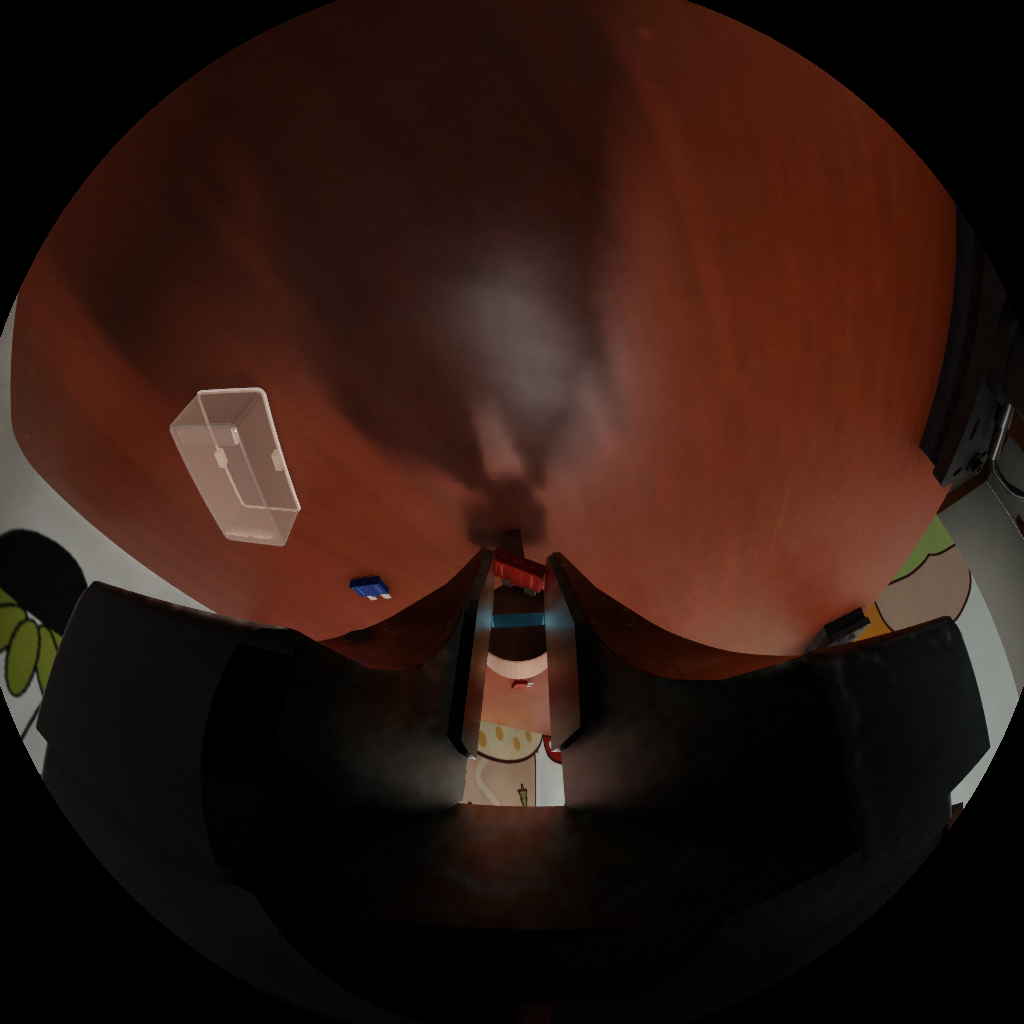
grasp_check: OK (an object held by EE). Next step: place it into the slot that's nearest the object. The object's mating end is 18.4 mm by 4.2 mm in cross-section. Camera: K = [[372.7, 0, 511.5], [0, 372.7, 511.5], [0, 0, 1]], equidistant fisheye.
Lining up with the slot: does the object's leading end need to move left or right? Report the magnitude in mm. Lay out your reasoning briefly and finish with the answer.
Leading end at [518, 589], slot at [517, 620]
Gap along the axis ≈ 0.3 mm
Pushed straight in, it lands at [518, 590]
Its miss has a component of 1.3 px right
Scale that way ≈ 2.66 px/mm
Offset = 1.3 / 2.66 = 0.5 mm
Answer: 0.5 mm left
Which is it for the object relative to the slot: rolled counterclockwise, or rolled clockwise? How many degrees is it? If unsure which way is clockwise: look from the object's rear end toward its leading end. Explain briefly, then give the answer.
Across its leading end, its midline runs from [501, 583] to [535, 596]
Matched to the slot, that would run from [499, 590] to [536, 588]
So it's rolled about 28° clockwise
Answer: 28° clockwise
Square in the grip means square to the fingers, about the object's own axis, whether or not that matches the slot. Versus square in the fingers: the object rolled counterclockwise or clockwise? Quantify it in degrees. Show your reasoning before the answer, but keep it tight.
Across its leading end, its midline runs from [501, 583] to [535, 596]
Square in the fingers, that would run from [499, 589] to [536, 590]
So it's rolled about 23° clockwise
Answer: 23° clockwise
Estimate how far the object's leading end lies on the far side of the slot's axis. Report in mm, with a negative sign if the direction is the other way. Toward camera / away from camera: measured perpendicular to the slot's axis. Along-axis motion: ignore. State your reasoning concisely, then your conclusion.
Leading end at [518, 589], slot at [517, 620]
Gap along the axis ≈ 0.3 mm
Pushed straight in, it lands at [518, 590]
Its miss has a component of 30.1 px to the far side
Scale that way ≈ 2.34 px/mm
Offset = 30.1 / 2.34 = 12.9 mm
Answer: 12.9
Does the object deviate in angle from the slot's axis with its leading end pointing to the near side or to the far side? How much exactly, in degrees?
1° to the far side
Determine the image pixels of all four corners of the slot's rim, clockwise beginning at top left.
[491, 615], [543, 612], [544, 624], [492, 627]
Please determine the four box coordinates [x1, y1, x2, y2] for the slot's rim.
[491, 612, 544, 627]
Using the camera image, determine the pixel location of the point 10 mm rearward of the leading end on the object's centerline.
[518, 576]
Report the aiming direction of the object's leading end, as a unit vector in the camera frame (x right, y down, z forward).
[0.01, 0.66, 0.75]
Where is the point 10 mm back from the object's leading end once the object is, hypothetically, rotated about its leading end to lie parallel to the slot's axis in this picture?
[517, 576]
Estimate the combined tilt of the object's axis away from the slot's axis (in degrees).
1
